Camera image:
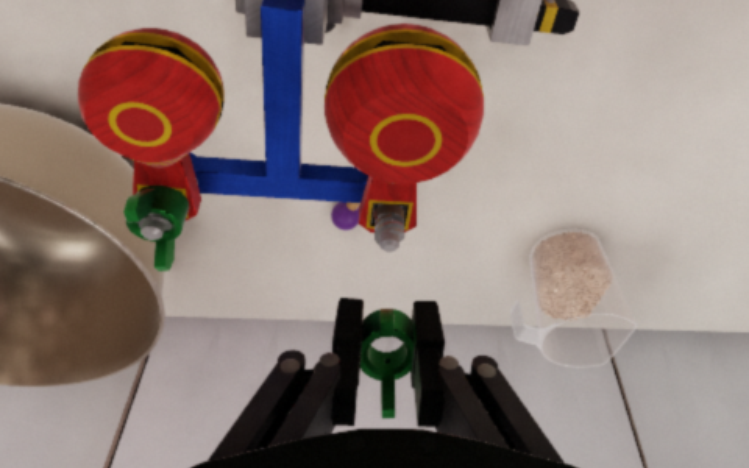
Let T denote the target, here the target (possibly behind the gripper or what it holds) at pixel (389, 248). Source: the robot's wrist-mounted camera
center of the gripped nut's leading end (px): [386, 333]
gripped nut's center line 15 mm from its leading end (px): [387, 364]
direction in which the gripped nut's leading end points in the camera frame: [-0.07, -0.26, 0.96]
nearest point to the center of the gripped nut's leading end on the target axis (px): [387, 329]
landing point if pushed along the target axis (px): [388, 252]
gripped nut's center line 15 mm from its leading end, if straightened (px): [385, 379]

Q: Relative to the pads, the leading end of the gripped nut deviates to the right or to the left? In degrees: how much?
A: 0 degrees

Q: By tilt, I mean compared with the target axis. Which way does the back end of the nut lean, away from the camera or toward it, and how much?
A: Toward the camera, 24 degrees.

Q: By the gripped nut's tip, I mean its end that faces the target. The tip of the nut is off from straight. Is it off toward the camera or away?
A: away

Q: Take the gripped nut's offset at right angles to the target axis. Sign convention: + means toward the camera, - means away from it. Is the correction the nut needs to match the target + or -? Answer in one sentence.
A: The correction is +.

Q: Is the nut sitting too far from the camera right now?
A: Yes
